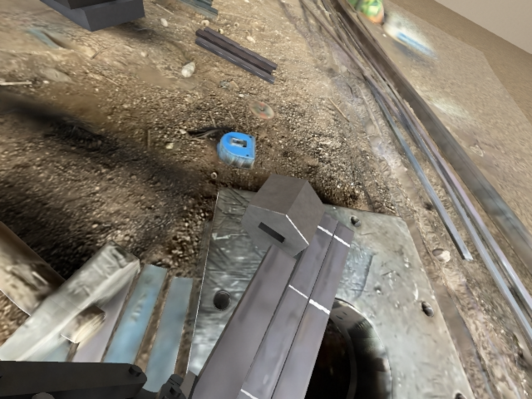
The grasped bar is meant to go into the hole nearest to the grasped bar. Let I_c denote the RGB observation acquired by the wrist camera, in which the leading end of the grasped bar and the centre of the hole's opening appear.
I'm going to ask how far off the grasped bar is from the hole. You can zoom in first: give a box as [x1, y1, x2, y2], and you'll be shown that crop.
[180, 170, 360, 350]
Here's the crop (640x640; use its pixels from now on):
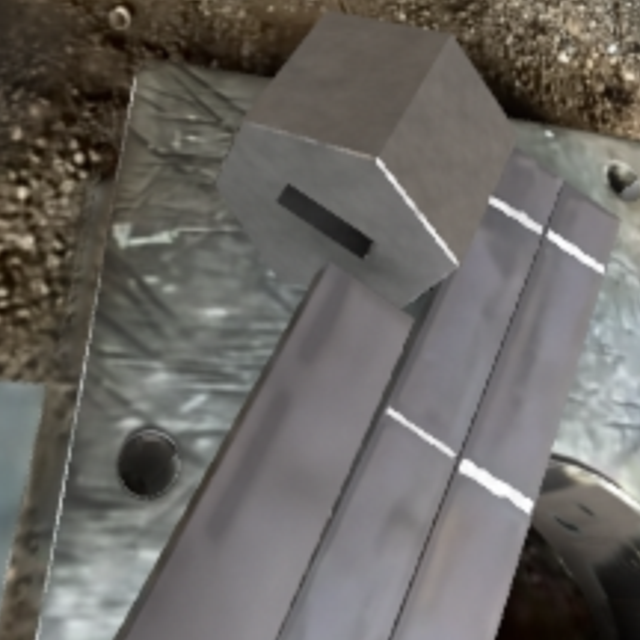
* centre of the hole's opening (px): [325, 222]
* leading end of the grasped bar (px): [365, 294]
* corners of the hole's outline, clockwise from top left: [287, 182], [379, 244], [362, 260], [275, 201]
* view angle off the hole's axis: 61°
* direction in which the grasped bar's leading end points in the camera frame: [0.45, -0.67, 0.59]
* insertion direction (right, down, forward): [0.48, -0.66, 0.58]
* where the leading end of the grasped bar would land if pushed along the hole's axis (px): [385, 255]

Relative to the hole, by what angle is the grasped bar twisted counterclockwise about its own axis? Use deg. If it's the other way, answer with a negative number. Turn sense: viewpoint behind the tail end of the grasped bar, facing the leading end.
-4

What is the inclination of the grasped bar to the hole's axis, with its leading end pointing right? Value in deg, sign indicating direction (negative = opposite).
-1

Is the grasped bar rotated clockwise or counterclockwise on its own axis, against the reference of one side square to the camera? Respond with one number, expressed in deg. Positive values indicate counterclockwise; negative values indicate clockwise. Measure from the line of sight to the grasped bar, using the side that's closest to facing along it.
-14
